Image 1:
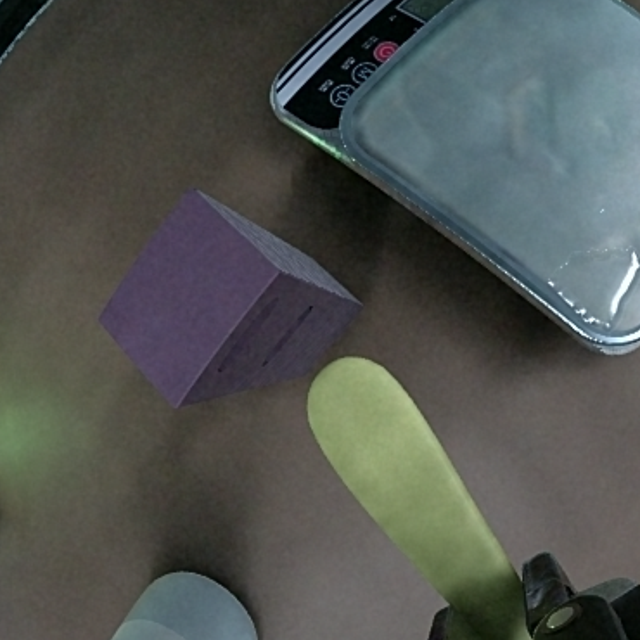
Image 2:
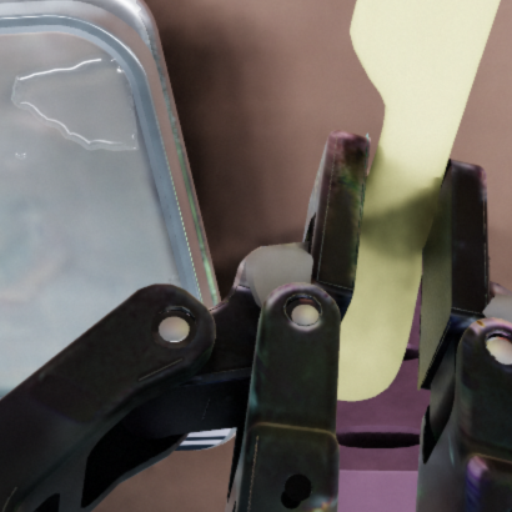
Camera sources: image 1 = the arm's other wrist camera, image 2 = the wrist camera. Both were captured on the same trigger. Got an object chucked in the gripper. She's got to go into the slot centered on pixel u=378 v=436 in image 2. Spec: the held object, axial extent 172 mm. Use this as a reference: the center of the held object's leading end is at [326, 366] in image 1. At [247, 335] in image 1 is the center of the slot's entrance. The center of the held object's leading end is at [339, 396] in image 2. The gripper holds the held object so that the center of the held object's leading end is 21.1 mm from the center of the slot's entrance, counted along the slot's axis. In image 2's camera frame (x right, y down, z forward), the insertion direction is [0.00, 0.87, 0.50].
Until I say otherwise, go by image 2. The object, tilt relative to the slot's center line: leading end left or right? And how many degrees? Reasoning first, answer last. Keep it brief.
Leading end at [339, 396]
50 mm back along its center line: [381, 264]
If it were straight, that would be at [332, 232]
The difference has a component of 47.6 px right
At about 4.75 px/mm, that's 47.6 / 4.75 = 10.0 mm
Its tail end leans asin(10.0 / 50) = 12° that way, so its leading end points left
Answer: 12° left

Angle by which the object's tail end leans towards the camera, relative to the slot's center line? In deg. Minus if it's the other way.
11

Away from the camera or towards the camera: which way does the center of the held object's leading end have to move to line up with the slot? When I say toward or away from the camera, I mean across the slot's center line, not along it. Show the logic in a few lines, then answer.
Image 2: leading end at [339, 396], slot at [378, 436]
Image 1: leading end at [326, 366], slot at [247, 335]
Let g be the gap along the axis, d the offset away from image 2's camera, and s the offset to the right in image 2
s ≈ -9.5 mm
In image 2 it looks 9.4 mm out along the axis: 0.64 g + 0.77 d + 0.02 s = 9.4
In image 1 it looks 17.6 mm out along the axis: 0.95 g + 0.29 d + 0.1 s = 17.6
Solving: g = 21.1 mm, d = -5.1 mm
Answer: Away
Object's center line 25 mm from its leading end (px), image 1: [389, 460]
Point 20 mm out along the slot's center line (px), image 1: [305, 390]
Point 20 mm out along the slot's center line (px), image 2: [378, 381]
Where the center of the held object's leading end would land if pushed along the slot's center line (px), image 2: [342, 454]
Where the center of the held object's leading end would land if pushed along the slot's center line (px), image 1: [262, 304]

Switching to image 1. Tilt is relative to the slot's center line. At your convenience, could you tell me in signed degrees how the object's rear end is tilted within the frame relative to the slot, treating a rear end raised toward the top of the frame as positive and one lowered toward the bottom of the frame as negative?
-14°

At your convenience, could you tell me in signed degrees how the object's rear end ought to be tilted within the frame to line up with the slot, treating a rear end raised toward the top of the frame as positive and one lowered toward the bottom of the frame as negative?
+14°
